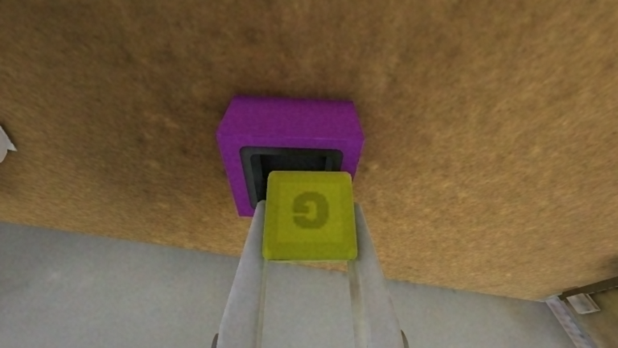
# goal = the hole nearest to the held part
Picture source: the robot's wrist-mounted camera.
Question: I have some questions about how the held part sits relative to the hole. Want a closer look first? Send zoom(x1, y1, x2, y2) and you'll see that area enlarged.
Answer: zoom(190, 80, 450, 340)
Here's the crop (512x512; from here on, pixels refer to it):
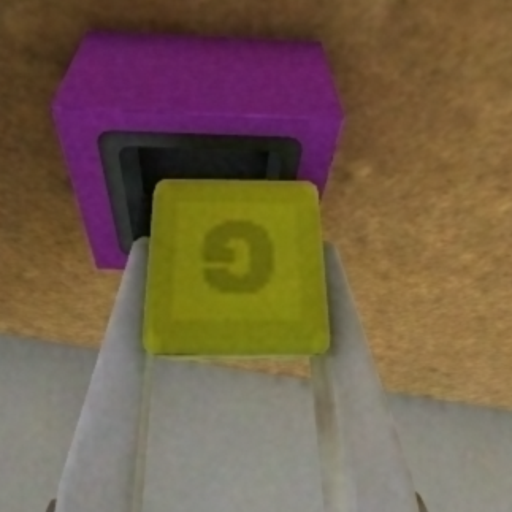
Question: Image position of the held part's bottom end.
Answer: (234, 205)
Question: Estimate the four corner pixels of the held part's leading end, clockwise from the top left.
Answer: (154, 175), (318, 177), (292, 227), (170, 226)
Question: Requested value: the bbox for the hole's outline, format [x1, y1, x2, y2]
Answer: [116, 145, 283, 250]
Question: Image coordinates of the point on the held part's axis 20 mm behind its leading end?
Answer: (234, 283)
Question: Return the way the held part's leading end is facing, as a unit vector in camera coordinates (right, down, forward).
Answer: [0.00, -0.92, 0.39]
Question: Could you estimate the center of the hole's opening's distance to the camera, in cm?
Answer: 12.5 cm
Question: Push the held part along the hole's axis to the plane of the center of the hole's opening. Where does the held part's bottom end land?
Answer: (233, 184)
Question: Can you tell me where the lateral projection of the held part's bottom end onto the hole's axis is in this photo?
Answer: (199, 225)
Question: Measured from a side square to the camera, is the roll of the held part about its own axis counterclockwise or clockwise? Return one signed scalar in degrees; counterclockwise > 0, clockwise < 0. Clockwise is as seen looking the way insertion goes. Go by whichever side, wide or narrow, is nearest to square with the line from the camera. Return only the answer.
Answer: -2
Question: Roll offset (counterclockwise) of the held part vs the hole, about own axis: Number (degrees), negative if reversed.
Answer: 1
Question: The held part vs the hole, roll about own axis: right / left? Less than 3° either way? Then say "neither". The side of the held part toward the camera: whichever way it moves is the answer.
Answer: neither
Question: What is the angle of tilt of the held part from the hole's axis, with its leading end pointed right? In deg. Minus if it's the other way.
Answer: -1
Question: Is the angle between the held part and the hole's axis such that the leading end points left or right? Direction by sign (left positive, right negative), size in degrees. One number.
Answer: 1
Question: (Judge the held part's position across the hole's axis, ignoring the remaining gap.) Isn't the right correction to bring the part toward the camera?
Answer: No
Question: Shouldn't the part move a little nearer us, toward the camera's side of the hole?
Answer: No
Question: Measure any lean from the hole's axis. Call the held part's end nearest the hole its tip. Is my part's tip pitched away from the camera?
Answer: No.
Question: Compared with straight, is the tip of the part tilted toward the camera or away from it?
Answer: The tip is tilted 22° toward the camera.
